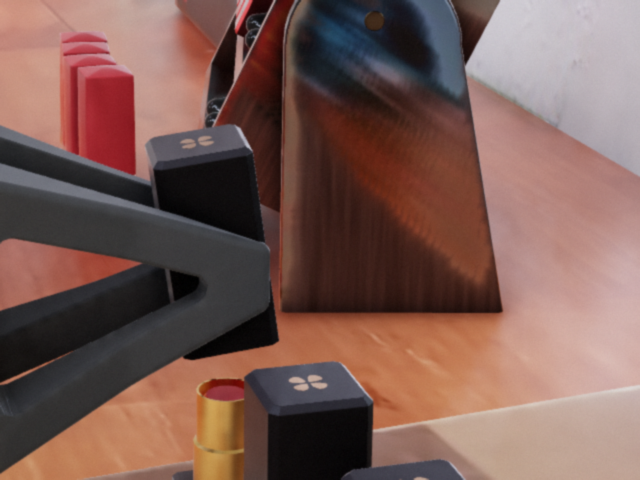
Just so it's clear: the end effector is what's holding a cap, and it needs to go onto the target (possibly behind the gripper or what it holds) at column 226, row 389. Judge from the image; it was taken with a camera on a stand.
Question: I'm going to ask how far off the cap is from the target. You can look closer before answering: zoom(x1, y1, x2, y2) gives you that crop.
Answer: zoom(20, 90, 410, 480)
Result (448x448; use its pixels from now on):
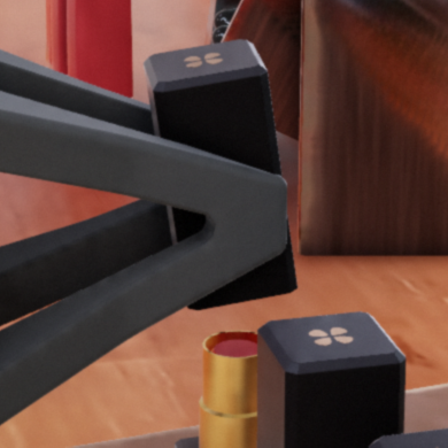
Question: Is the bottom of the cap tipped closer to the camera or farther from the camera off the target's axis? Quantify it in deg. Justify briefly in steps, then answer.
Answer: If it were straight, the cap would be seen about 68° from end-on
It's seen about 67° from end-on
Its top leans 68 - 67 = 1° closer to the camera, so its bottom points farther from the camera
Final answer: 1° farther
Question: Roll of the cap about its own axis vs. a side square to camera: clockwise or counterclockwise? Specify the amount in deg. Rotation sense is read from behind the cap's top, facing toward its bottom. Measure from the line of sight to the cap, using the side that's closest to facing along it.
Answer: 5° counterclockwise
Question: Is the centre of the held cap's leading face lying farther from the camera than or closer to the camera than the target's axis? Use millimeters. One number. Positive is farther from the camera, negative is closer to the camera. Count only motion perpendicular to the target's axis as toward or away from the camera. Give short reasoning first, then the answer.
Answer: Bottom at (236, 280), target at (237, 344)
Gap along the axis ≈ 12.0 mm
Pushed straight on, it lands at (236, 339)
Its miss has a component of 5.0 px farther from the camera
Scale that way ≈ 2.12 px/mm
Offset = 5.0 / 2.12 = 2.4 mm
Final answer: +2.4
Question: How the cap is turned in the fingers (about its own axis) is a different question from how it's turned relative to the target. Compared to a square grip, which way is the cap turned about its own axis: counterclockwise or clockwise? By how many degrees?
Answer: 7° clockwise
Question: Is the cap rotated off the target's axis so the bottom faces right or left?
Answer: right
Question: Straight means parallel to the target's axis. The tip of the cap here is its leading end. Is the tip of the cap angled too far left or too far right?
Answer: Too far right
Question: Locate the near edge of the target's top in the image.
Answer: (237, 358)
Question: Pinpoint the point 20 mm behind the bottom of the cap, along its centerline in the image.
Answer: (221, 182)
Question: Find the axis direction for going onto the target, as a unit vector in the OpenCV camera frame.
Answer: [-0.02, 0.95, 0.32]
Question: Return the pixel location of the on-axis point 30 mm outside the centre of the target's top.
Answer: (237, 194)
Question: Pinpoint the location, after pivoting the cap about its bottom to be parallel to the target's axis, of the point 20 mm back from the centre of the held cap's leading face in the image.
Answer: (236, 180)
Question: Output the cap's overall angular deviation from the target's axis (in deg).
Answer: 8
